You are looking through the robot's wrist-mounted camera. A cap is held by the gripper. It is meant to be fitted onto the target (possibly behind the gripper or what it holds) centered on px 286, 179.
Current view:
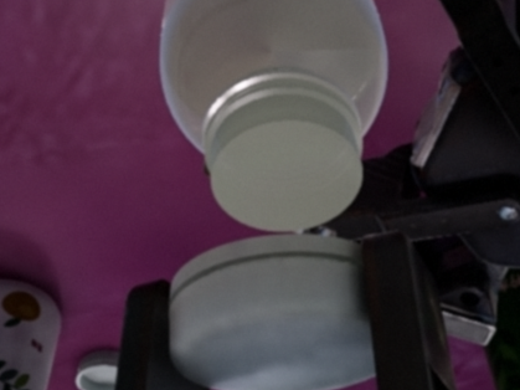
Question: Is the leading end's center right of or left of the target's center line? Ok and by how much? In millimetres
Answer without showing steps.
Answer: 2.7 mm left
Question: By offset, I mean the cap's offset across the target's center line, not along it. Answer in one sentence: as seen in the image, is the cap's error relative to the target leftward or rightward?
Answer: Its error is leftward.
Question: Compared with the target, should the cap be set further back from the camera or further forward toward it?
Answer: Further back
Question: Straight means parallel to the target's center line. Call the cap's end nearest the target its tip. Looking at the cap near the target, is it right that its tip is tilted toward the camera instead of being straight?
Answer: Yes
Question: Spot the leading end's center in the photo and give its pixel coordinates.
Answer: [282, 289]
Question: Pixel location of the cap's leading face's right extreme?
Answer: [395, 281]
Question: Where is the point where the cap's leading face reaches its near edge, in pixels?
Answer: [276, 234]
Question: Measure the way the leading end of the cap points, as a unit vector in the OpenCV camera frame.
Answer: [-0.04, -0.73, 0.69]
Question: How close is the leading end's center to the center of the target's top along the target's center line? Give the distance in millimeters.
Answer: 38.9 mm
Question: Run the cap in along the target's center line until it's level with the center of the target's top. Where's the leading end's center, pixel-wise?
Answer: [271, 141]
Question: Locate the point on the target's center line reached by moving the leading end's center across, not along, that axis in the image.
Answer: [301, 329]
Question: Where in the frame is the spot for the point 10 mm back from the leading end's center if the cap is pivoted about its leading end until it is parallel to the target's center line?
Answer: [286, 340]
